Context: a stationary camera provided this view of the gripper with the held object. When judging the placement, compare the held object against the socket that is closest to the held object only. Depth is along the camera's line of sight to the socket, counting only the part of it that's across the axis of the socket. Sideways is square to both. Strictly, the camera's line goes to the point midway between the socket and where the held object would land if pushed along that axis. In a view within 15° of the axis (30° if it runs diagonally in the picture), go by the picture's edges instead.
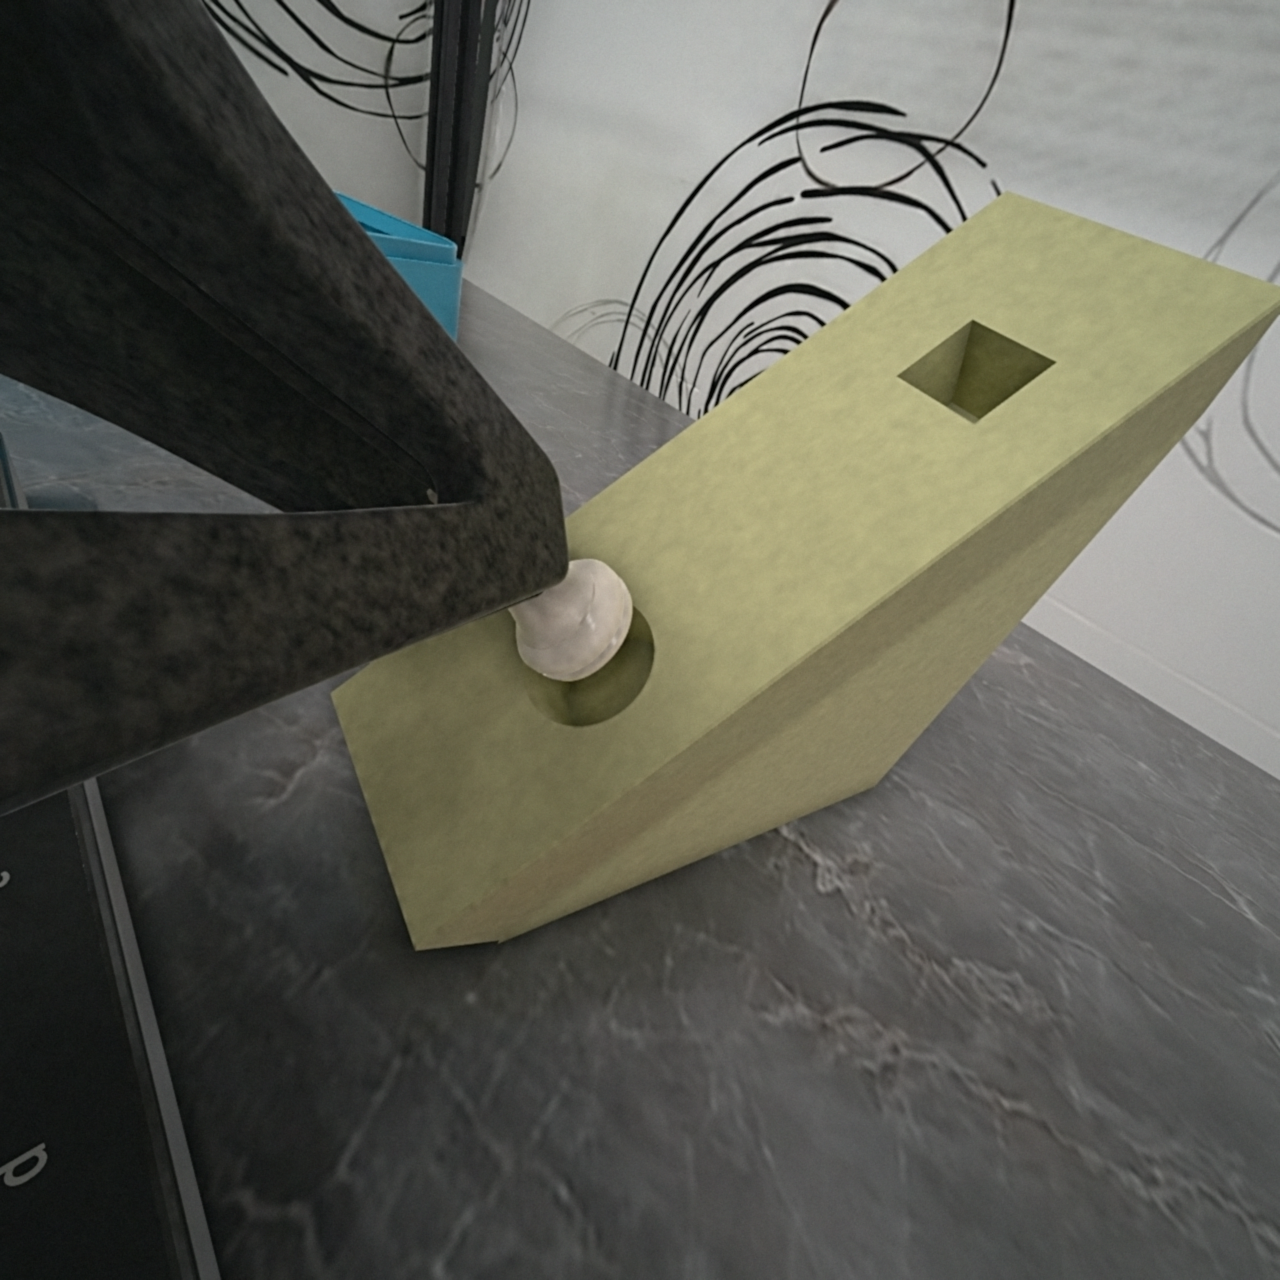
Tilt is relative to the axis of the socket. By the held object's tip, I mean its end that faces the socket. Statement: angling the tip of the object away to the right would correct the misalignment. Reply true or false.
false
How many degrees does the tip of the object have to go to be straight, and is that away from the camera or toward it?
15°, away from the camera
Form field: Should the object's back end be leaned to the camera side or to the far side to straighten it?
The back end should be leaned 15° to the camera side.
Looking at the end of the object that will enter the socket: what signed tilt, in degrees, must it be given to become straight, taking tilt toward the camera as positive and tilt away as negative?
-15°
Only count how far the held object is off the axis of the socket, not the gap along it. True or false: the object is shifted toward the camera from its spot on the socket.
False
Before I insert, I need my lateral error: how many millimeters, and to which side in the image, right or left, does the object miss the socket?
3 mm, right
